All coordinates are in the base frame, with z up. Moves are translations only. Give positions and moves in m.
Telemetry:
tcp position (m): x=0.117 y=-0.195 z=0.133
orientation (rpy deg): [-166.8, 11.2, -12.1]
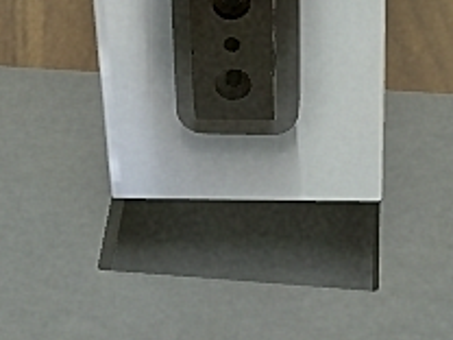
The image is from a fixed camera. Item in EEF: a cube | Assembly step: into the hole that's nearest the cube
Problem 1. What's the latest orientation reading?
[-166.8, 11.2, -12.1]
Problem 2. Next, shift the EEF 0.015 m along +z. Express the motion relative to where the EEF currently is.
x=0.000 y=0.000 z=0.015
